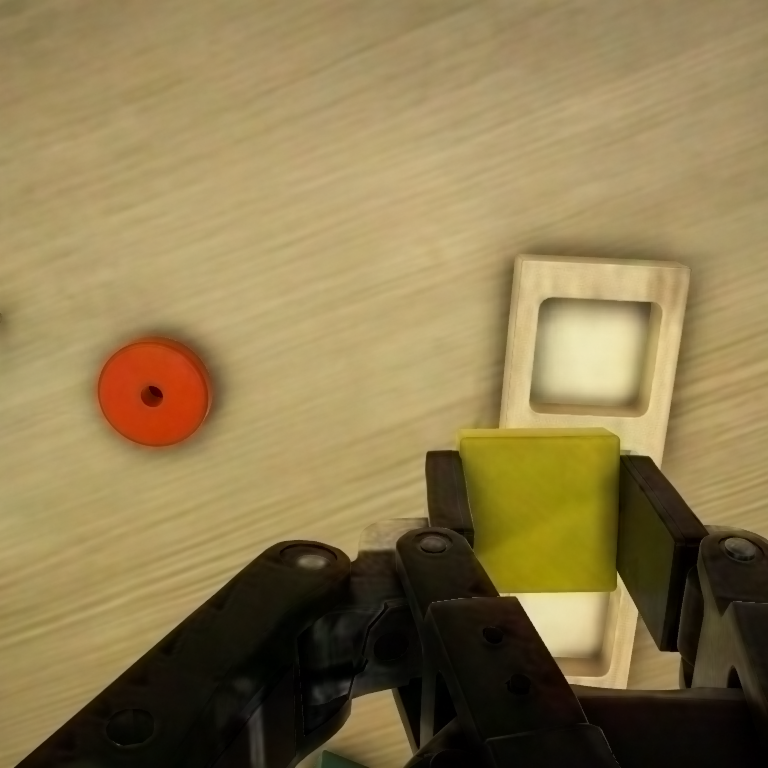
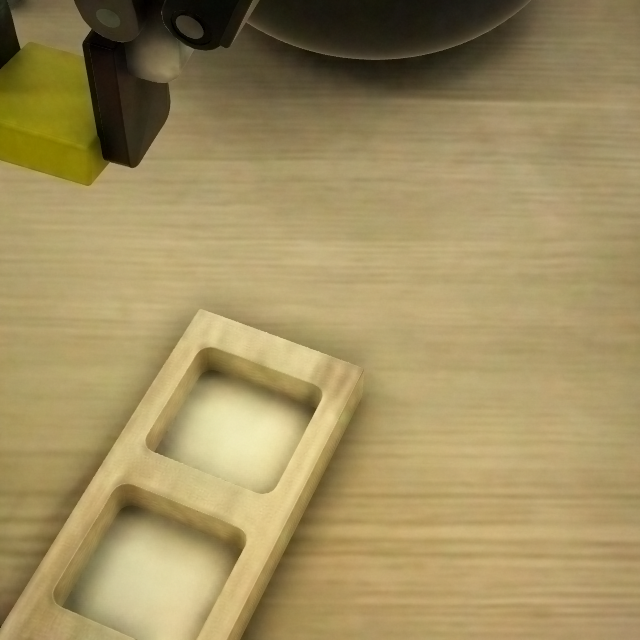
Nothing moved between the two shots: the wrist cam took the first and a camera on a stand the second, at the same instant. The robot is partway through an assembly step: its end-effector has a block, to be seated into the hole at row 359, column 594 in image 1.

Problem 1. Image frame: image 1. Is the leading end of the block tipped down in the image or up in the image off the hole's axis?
down

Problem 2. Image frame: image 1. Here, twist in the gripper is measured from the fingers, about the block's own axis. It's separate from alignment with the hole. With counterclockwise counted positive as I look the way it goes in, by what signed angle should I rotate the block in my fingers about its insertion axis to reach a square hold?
-2°

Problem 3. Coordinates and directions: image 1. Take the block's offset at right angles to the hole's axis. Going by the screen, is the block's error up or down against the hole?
The error is down on the screen.

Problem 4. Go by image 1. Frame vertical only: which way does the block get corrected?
Toward the top

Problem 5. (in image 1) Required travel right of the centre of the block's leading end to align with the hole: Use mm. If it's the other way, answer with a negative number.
+38

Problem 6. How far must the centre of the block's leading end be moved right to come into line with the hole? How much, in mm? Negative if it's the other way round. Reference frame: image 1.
+38

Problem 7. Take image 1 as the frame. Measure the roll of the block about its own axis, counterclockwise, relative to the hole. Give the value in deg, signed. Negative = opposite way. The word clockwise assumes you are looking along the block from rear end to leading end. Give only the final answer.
+3

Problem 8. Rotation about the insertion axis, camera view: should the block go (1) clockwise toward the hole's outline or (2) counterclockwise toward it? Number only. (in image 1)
1

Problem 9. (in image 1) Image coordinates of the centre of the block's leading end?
(530, 502)

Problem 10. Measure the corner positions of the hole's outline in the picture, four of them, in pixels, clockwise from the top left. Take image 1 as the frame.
(540, 296), (664, 302), (647, 418), (527, 413)

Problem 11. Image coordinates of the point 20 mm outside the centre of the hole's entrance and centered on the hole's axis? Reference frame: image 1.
(611, 376)

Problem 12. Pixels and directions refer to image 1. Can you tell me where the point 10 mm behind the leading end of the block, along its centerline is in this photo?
(539, 515)

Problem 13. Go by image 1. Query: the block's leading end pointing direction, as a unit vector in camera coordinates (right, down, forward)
[-0.01, -0.12, 0.99]

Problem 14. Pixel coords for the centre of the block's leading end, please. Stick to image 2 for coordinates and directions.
(59, 131)

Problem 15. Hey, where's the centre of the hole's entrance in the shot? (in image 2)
(235, 417)

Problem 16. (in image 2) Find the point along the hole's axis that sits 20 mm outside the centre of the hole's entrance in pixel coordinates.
(232, 376)

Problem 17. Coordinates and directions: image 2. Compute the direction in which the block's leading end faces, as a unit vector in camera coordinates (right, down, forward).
[-0.09, 0.73, 0.68]

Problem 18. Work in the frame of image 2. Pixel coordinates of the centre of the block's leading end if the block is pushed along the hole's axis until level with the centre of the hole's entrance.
(107, 385)

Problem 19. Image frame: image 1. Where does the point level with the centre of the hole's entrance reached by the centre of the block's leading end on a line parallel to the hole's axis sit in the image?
(476, 369)
